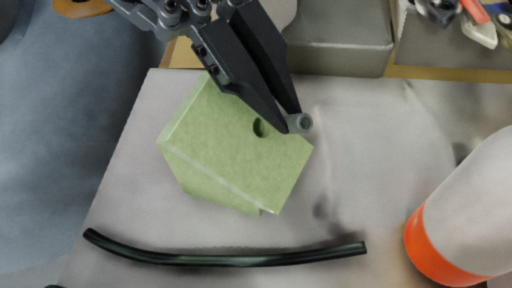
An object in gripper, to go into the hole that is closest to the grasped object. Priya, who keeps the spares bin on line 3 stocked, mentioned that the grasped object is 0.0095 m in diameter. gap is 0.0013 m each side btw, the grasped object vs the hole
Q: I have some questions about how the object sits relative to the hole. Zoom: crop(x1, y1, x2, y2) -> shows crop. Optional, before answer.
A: crop(230, 80, 330, 180)
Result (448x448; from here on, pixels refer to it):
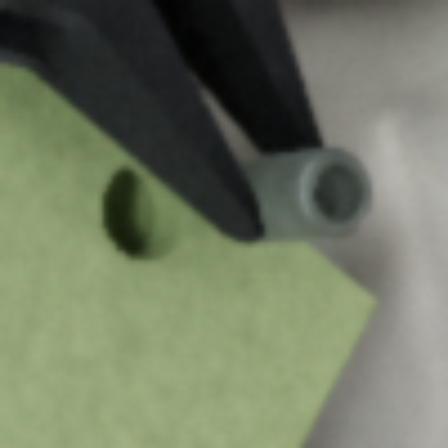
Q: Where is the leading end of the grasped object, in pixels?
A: x=258, y=199
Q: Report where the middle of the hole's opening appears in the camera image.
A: x=146, y=210
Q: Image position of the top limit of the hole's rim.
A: x=142, y=160
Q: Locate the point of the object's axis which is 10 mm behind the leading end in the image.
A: x=311, y=195
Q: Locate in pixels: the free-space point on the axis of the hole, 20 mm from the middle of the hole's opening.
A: x=235, y=202
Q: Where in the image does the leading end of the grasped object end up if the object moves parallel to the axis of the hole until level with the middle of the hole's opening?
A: x=173, y=207
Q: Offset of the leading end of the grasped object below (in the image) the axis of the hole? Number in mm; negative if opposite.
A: 0.0
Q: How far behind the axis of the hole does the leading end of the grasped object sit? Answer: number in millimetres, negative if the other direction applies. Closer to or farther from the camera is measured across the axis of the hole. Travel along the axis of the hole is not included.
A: 3.8
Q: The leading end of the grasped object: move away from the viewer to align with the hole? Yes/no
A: No
